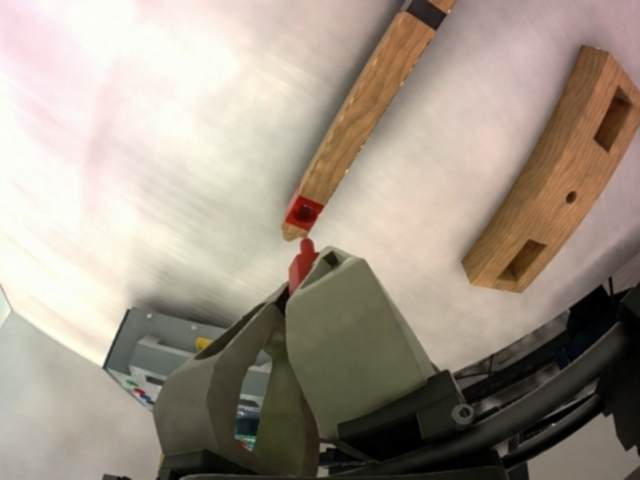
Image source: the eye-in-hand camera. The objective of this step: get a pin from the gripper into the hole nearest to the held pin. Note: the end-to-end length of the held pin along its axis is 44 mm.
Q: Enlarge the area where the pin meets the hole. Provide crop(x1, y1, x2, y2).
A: crop(250, 180, 370, 300)
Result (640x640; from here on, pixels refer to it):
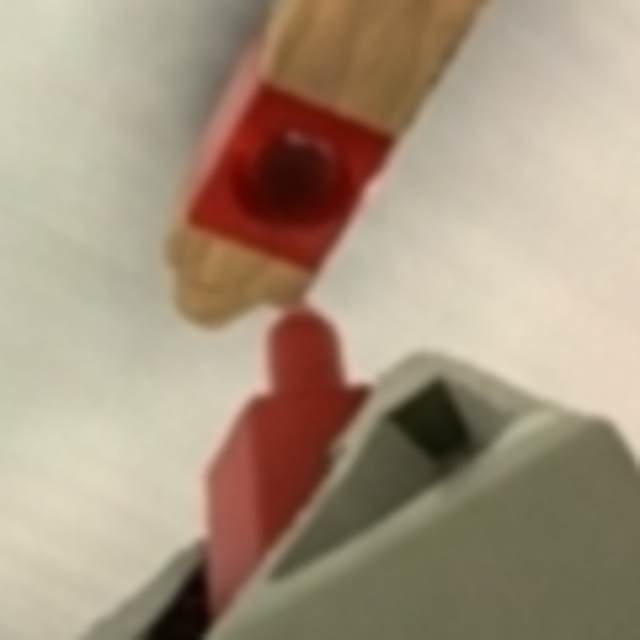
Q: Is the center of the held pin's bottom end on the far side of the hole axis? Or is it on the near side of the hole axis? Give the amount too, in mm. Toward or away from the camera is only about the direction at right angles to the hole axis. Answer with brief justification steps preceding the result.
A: Leading end at [298, 314], hole at [290, 182]
Gap along the axis ≈ 18.8 mm
Pushed straight in, it lands at [310, 196]
Its miss has a component of 12.1 px to the far side
Scale that way ≈ 7.77 px/mm
Offset = 12.1 / 7.77 = 1.6 mm
Answer: 1.6 mm to the far side
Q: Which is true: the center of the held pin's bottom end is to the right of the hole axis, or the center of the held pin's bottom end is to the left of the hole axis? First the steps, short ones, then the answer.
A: Leading end at [298, 314], hole at [290, 182]
Gap along the axis ≈ 18.8 mm
Pushed straight in, it lands at [310, 196]
Its miss has a component of 20.7 px right
Scale that way ≈ 9.64 px/mm
Offset = 20.7 / 9.64 = 2.1 mm
Answer: Right
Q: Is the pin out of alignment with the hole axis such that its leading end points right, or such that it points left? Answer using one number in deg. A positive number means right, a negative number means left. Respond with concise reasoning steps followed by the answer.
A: Leading end at [298, 314]
20 mm back along its center line: [316, 448]
If it were straight, that would be at [284, 468]
The difference has a component of 29.0 px right
At about 11.87 px/mm, that's 29.0 / 11.87 = 2.4 mm
Its back end leans asin(2.4 / 20) = 7° that way, so its leading end points left
Answer: -7
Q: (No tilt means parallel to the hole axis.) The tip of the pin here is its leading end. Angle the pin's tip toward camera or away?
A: toward
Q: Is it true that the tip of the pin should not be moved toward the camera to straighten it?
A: No
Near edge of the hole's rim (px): [295, 136]
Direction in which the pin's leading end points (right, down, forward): [-0.11, -0.56, 0.82]
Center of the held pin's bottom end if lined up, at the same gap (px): [277, 299]
